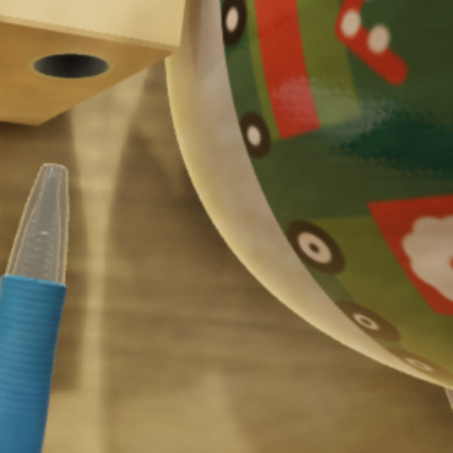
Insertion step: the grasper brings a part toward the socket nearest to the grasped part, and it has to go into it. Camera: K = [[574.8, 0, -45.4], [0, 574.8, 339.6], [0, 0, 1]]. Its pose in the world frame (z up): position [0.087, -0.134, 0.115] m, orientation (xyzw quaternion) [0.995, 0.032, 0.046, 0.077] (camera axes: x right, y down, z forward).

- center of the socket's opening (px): (70, 66)
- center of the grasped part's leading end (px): (54, 166)
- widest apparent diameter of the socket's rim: 75 px
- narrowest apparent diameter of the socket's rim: 24 px
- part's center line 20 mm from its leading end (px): (30, 299)
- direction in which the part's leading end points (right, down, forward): [0.17, -0.98, -0.12]
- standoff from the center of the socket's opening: 11.7 mm
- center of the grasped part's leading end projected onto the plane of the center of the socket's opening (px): (62, 83)
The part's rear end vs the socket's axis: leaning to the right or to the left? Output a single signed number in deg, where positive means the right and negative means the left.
-5
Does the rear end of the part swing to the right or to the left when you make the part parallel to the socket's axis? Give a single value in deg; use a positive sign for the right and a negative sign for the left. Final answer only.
+5
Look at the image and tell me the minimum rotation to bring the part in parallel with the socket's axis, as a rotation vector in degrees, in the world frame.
[1, 0, 6]
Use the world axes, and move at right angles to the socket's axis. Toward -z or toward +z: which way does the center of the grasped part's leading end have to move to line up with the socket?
+z
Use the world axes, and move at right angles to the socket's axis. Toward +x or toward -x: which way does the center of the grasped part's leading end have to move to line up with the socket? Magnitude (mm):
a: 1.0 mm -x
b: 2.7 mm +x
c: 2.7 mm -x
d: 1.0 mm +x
a
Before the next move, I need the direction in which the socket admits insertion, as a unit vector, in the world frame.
[0.00, 1.00, 0.00]
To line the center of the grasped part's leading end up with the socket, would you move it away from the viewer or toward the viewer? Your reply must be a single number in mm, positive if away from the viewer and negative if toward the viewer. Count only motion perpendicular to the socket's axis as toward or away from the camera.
-7.5
